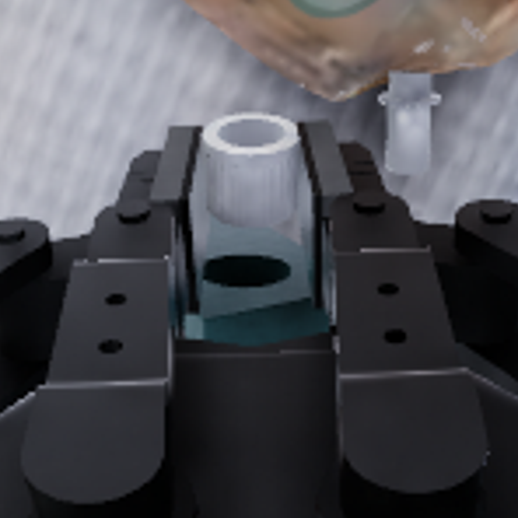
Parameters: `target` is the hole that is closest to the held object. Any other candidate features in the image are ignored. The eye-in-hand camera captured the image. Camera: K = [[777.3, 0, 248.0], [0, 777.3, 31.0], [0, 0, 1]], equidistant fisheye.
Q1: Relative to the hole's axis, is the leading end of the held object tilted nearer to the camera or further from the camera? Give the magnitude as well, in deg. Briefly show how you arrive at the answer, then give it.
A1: If it were straight, the held object would be seen about 74° from end-on
It's seen about 60° from end-on
Its tail end leans 74 - 60 = 14° nearer to the camera, so its leading end points further from the camera
Answer: 14° further
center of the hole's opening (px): (244, 270)
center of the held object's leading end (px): (252, 206)
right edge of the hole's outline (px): (292, 269)
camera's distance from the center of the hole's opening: 16.4 cm
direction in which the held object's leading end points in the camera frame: [0.01, 0.96, 0.29]
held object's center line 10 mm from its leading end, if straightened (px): (252, 158)
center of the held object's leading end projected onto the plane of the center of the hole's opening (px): (252, 271)
